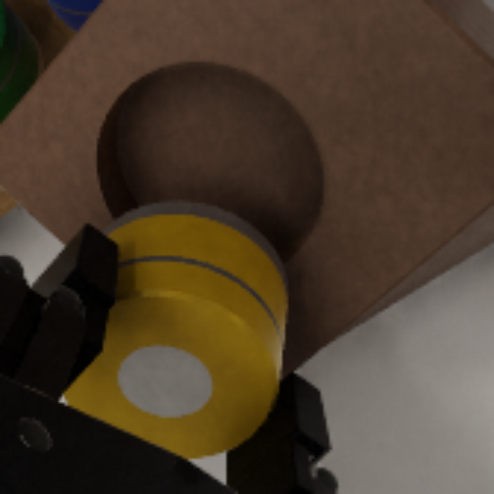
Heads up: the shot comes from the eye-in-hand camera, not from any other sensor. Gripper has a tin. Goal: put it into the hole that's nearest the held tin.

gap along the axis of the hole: 8 mm
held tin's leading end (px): (186, 284)
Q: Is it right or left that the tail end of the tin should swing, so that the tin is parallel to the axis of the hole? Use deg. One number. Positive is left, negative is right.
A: 9
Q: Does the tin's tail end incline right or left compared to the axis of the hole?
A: right
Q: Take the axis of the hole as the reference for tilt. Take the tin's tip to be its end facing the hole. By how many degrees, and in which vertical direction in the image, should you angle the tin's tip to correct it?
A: 9° down
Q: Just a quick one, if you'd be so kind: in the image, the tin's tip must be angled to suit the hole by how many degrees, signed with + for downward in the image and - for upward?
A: +9°
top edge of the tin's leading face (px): (183, 200)
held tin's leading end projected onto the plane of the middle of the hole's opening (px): (199, 264)
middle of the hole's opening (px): (207, 176)
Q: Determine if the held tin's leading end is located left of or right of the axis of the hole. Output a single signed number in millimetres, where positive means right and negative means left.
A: -2
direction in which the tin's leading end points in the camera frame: [0.12, -0.57, 0.81]
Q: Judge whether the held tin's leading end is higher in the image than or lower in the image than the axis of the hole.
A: lower
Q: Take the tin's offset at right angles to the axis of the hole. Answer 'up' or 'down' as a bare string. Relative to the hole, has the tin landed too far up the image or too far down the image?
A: down
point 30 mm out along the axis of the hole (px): (156, 245)
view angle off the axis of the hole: 28°
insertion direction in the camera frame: [0.27, -0.42, 0.87]
